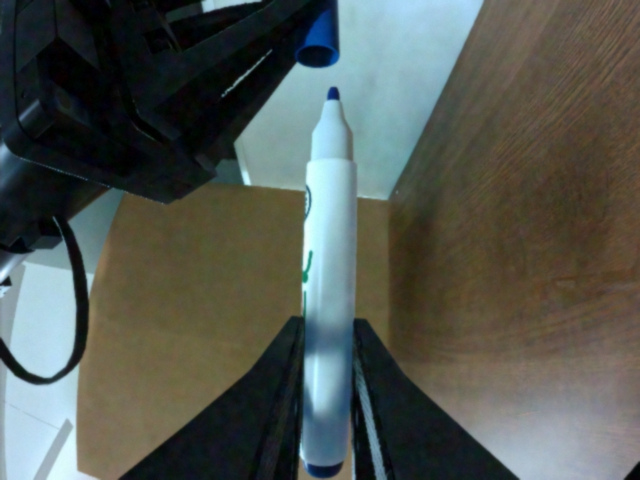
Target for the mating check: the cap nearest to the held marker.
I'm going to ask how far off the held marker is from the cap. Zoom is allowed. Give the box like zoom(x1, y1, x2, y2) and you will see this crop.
zoom(240, 0, 410, 170)
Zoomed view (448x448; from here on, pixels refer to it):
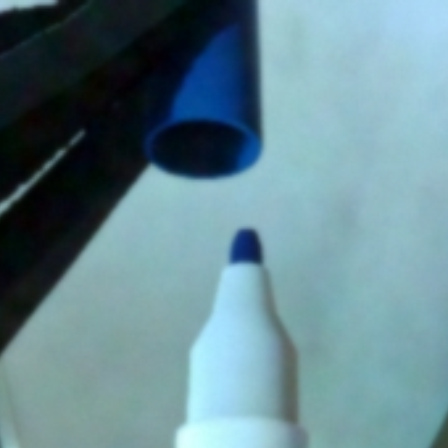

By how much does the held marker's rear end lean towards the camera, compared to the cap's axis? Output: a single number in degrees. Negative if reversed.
1

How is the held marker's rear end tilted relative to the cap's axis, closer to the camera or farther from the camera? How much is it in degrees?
1° closer
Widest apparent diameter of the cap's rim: 105 px
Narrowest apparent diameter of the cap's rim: 56 px
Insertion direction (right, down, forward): [0.02, -1.00, 0.04]
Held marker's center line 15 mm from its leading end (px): (244, 335)
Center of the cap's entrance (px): (202, 149)

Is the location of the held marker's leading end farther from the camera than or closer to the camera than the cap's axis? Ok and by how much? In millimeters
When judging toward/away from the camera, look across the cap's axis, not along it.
1.4 mm farther

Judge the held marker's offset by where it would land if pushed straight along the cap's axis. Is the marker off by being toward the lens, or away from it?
Away from the lens, 1.4 mm.
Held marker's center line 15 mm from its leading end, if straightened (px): (246, 336)
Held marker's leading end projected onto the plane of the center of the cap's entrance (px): (246, 155)
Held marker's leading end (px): (246, 228)
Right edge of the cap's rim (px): (255, 150)

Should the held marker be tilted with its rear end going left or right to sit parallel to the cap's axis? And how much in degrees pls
1° right

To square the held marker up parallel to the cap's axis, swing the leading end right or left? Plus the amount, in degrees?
1° left
